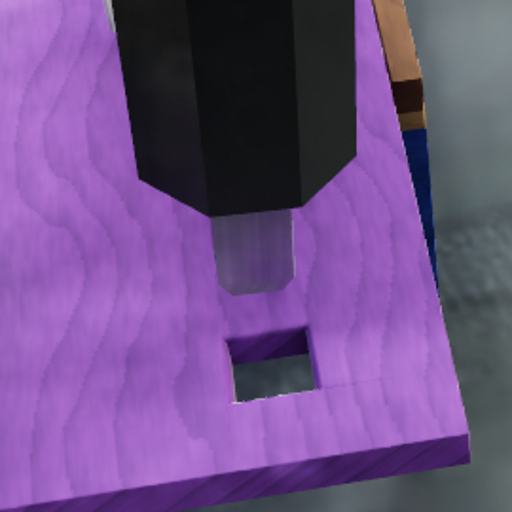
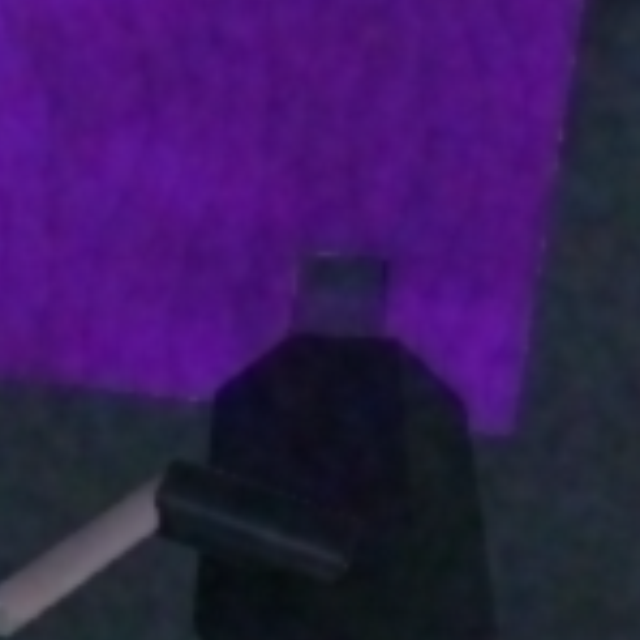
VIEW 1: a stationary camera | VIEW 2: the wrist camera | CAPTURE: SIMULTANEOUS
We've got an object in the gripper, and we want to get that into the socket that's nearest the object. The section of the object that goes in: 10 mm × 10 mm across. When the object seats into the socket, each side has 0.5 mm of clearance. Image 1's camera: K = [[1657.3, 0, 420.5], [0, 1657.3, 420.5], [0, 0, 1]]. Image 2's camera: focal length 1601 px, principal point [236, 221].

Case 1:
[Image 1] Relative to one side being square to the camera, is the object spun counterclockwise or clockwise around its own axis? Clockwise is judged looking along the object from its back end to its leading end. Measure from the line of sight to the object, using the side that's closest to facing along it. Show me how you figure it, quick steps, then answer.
Across its leading end, its midline runs from [224, 278] to [285, 271]
Square to the camera, that would run from [223, 276] to [285, 272]
So it's rolled about 3° counterclockwise
Answer: Counterclockwise

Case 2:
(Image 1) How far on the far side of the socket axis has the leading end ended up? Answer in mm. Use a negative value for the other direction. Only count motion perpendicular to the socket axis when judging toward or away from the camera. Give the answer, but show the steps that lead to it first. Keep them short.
Image 1: leading end at [254, 274], socket at [269, 361]
Image 2: leading end at [334, 314], socket at [336, 297]
Let g be the gap along the axis, d the offset away from image 1's camera, and s the offset to the right in image 1
s ≈ 0.3 mm
In image 1 it looks 11.6 mm out along the axis: 0.68 g + 0.74 d = 11.6
In image 2 it looks 2.0 mm out along the axis: 0.49 g - 0.87 d - 0.07 s = 2.0
Solving: g = 12.1 mm, d = 4.5 mm
Answer: 4.5

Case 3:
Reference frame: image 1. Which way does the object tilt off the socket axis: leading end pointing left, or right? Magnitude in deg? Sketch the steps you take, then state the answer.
Leading end at [254, 274]
30 mm back along its center line: [240, 100]
If it were straight, that would be at [218, 96]
The difference has a component of 20.1 px right
At about 8.49 px/mm, that's 20.1 / 8.49 = 2.4 mm
Its back end leans asin(2.4 / 30) = 5° that way, so its leading end points left
Answer: Left, 5°

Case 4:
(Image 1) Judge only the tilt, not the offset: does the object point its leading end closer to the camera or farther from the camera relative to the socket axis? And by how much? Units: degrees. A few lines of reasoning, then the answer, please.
Leading end at [254, 274]
30 mm back along its center line: [240, 100]
If it were straight, that would be at [218, 96]
The difference has a component of 7.2 px closer to the camera
At about 5.39 px/mm, that's 7.2 / 5.39 = 1.3 mm
Its back end leans asin(1.3 / 30) = 2° that way, so its leading end points farther from the camera
Answer: Farther, 2°

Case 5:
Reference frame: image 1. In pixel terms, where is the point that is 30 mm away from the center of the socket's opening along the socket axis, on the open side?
[236, 198]

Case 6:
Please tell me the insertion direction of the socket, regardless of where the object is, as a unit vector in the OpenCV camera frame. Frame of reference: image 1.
[0.06, 0.64, 0.77]

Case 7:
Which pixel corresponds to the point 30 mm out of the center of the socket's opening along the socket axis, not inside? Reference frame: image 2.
[318, 430]

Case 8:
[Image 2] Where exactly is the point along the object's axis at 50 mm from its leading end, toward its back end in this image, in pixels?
[340, 609]

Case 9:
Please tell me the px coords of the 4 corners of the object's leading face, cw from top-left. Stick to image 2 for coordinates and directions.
[301, 283], [370, 286], [366, 344], [298, 340]

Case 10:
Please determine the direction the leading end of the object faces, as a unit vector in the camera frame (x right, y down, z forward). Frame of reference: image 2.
[0.04, -0.49, 0.87]

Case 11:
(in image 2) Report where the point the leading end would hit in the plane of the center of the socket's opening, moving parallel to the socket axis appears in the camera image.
[340, 265]

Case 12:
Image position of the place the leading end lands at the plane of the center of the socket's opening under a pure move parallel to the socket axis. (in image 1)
[267, 336]
